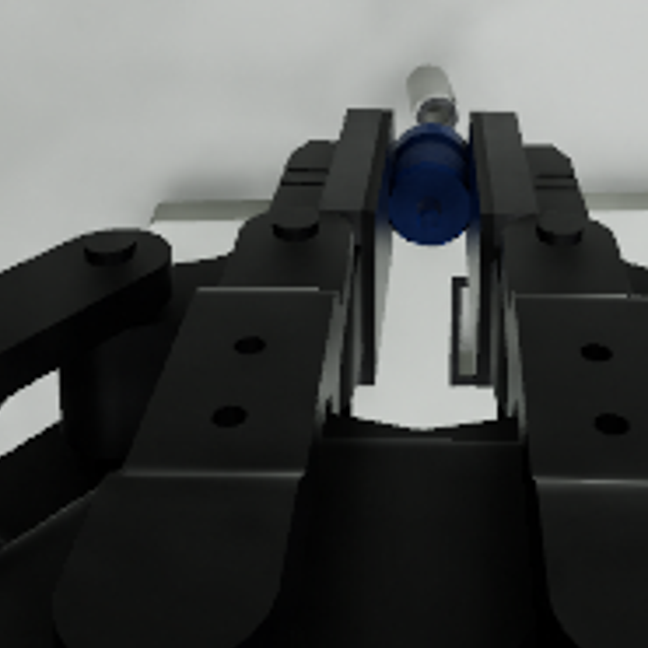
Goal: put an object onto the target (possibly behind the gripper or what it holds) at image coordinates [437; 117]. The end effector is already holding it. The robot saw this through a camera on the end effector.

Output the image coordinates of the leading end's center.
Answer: (431, 160)
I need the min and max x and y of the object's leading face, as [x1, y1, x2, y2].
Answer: [389, 121, 472, 199]
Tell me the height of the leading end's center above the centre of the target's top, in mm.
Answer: 18.4 mm
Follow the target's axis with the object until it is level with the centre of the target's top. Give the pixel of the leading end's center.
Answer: (420, 118)
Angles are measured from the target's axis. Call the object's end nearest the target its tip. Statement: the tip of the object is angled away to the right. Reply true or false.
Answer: true
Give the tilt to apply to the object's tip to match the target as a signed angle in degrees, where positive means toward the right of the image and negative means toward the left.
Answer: -6°
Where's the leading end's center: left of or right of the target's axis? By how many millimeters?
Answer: left, 2.8 mm
